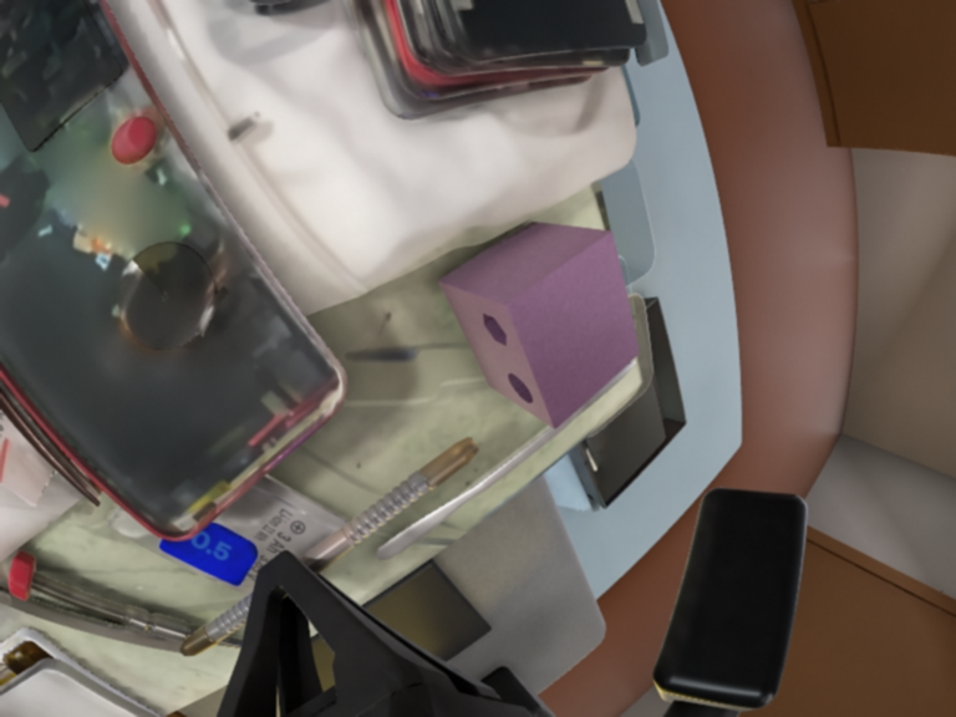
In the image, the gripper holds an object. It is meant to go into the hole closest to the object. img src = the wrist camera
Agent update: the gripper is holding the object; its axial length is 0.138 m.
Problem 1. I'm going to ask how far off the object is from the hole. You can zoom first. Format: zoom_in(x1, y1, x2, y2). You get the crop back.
zoom_in(380, 340, 560, 520)
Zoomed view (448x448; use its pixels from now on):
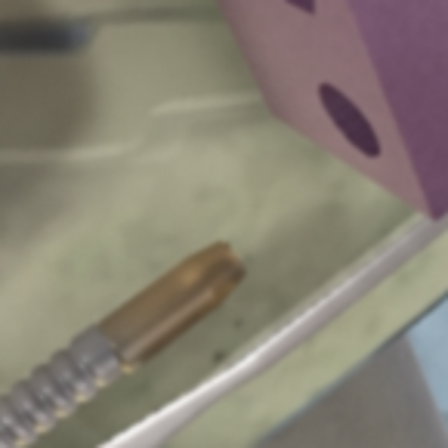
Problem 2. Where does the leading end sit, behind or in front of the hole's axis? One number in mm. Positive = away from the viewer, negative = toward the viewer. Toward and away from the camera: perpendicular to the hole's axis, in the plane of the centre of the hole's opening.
+4
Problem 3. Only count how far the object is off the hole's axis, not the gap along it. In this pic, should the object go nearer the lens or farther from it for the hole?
Nearer
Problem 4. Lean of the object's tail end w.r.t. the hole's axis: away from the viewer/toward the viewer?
away
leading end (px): [235, 255]
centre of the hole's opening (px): [348, 120]
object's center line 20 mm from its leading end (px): [114, 350]
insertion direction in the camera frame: [0.77, -0.57, 0.28]
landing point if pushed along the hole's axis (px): [362, 153]
